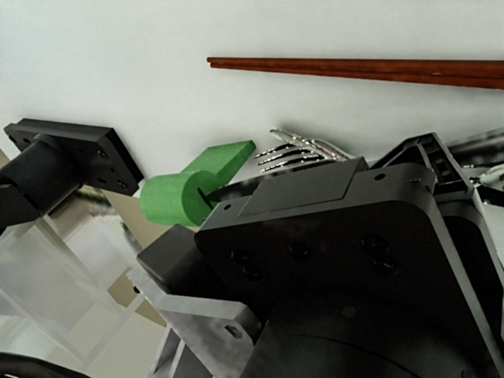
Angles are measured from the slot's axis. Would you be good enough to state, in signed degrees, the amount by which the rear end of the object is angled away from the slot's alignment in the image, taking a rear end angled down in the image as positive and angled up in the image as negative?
-7°
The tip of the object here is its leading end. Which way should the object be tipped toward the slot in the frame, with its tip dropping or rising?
rising
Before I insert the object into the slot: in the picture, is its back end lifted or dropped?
Lifted
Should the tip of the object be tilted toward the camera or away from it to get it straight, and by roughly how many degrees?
Away from the camera, 6°
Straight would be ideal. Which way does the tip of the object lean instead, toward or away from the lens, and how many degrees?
Toward the lens, 6°
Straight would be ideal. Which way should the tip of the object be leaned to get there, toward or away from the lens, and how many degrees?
Away from the lens, 6°
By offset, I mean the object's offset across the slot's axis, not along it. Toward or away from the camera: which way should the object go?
Away from the camera
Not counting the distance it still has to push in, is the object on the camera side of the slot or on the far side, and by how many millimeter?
On the camera side, 2 mm.
